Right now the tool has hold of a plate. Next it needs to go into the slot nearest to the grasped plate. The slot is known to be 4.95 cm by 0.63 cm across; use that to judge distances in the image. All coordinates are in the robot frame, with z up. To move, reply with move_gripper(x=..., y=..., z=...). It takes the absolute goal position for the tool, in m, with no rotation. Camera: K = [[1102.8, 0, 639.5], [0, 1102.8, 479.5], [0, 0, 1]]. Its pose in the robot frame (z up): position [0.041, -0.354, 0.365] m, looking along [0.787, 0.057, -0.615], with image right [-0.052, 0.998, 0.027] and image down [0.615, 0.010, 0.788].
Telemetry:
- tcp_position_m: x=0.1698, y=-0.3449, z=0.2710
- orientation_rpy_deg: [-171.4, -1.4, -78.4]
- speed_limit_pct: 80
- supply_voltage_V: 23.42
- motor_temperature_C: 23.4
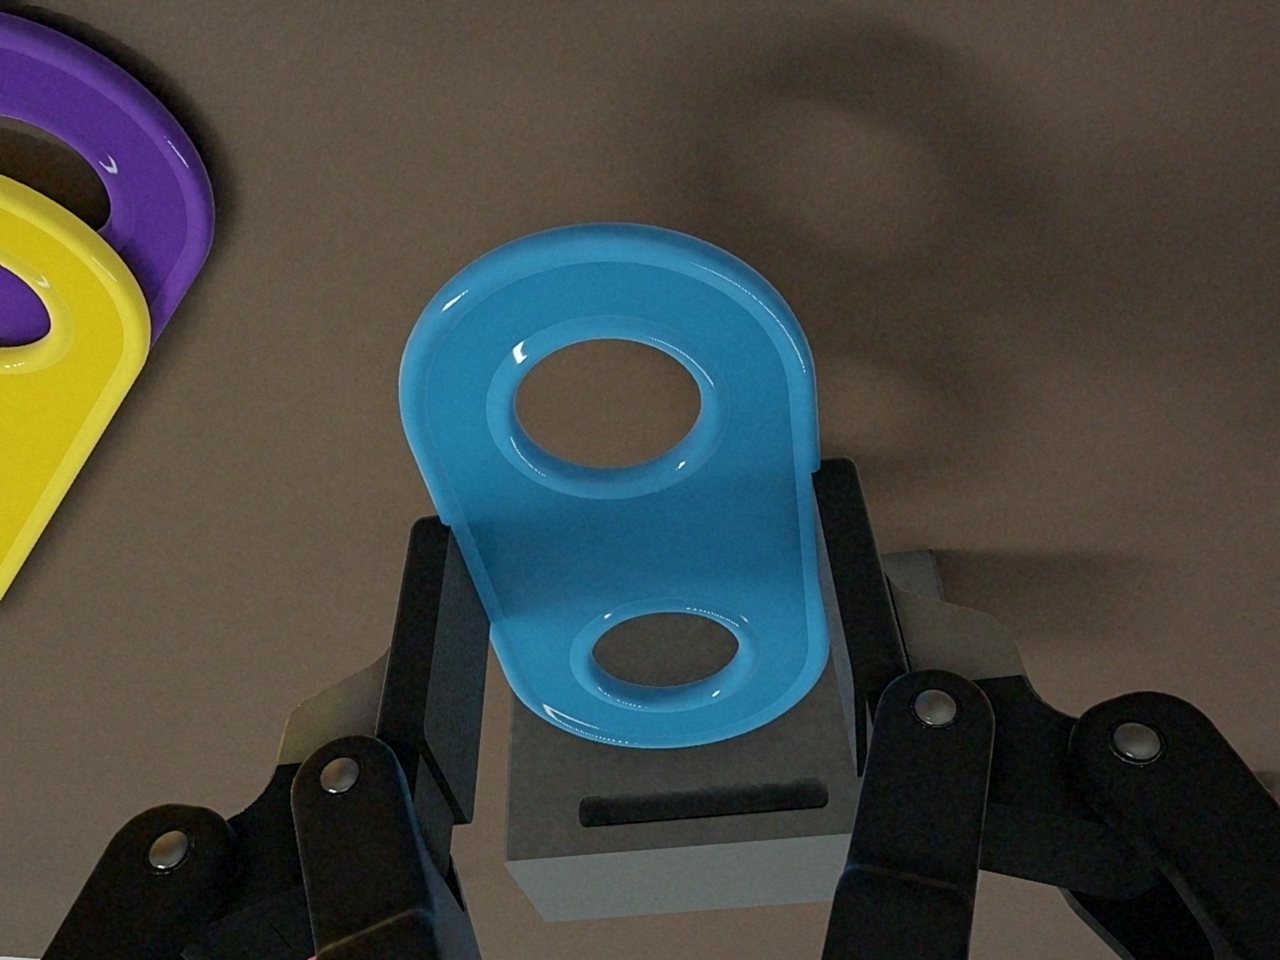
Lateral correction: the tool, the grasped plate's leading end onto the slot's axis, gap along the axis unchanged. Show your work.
Now at x=0.1698, y=-0.3449, z=0.2710
Move by x=0.0001, y=-0.0004, z=-0.0003
x: 0.1698 + 0.0001 = 0.1699
y: -0.3449 - 0.0004 = -0.3453
z: 0.2710 - 0.0003 = 0.2707
So: move_gripper(x=0.1699, y=-0.3453, z=0.2707)
